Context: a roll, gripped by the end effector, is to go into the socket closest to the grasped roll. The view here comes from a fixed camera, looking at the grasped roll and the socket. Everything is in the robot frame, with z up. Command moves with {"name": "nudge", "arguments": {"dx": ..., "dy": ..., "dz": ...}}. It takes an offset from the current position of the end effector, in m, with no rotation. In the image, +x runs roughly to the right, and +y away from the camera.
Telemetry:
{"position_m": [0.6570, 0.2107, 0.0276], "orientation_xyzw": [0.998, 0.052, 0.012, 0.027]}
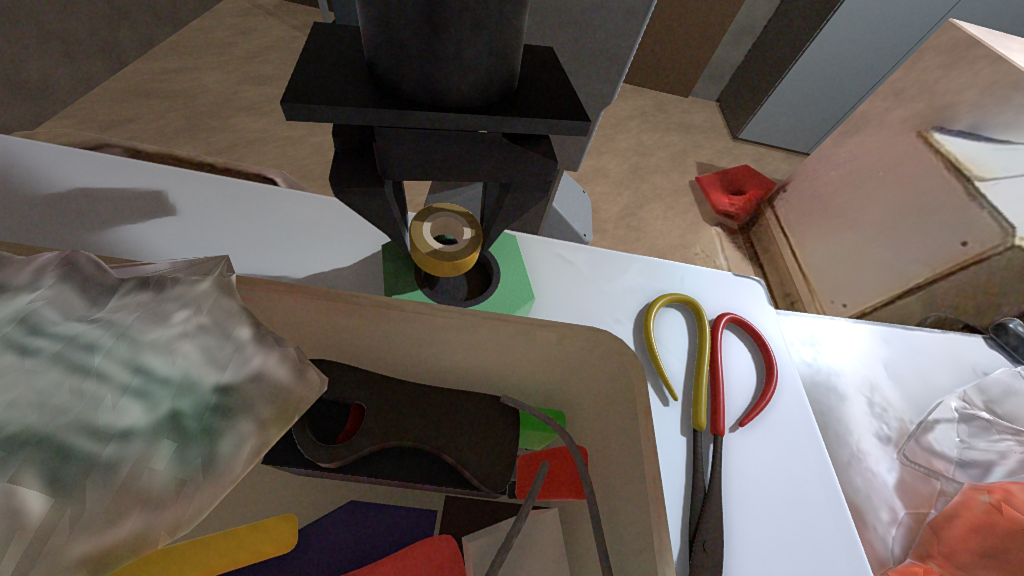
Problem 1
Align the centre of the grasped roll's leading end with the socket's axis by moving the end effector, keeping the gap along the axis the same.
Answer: {"name": "nudge", "arguments": {"dx": 0.0093, "dy": -0.0133, "dz": 0.0000}}
